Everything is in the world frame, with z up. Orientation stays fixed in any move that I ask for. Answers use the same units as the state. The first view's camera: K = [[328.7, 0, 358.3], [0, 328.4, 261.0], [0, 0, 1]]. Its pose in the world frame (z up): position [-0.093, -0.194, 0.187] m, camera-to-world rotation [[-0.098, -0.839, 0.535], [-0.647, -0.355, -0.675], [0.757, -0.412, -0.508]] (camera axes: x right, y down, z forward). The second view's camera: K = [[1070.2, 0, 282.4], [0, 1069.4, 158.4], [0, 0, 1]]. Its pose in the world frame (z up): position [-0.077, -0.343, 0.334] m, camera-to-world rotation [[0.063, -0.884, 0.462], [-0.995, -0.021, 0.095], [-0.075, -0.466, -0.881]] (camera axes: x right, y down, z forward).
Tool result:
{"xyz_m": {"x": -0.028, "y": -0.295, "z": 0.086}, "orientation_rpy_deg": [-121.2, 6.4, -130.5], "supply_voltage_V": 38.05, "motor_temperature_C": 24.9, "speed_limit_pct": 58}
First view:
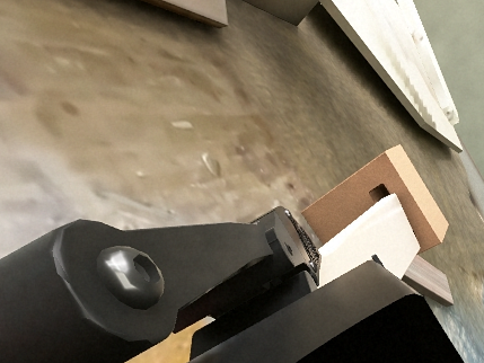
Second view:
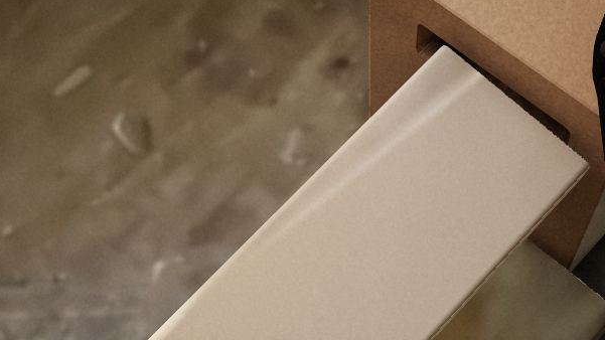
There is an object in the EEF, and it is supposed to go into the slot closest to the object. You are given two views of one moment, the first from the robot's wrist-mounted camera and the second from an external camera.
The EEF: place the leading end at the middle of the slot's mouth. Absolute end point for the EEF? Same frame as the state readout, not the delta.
{"x": -0.020, "y": -0.290, "z": 0.083}
